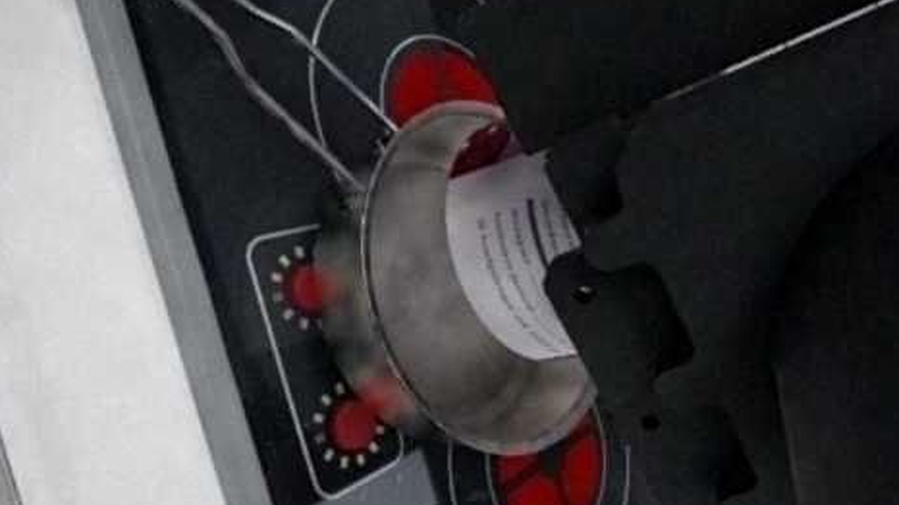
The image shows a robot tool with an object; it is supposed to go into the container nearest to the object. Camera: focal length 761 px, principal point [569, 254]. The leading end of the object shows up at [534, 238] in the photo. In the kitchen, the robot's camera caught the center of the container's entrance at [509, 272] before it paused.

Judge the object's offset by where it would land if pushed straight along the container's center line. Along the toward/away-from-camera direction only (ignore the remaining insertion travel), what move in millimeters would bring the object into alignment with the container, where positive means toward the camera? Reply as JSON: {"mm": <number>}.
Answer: {"mm": -4.6}

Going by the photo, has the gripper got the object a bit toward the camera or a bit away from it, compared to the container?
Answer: A bit toward the camera, 4.6 mm.

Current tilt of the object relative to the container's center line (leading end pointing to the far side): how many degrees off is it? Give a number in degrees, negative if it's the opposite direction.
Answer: -1

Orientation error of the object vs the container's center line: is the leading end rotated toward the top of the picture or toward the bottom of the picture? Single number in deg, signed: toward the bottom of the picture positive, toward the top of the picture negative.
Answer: -1

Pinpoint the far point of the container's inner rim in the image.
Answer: [601, 245]

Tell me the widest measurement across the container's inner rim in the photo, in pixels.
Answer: 342 px

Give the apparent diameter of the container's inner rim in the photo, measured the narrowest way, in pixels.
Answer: 230 px

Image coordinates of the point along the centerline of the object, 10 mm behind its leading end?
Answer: [564, 230]

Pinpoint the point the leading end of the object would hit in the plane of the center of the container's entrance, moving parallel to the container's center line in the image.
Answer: [492, 250]
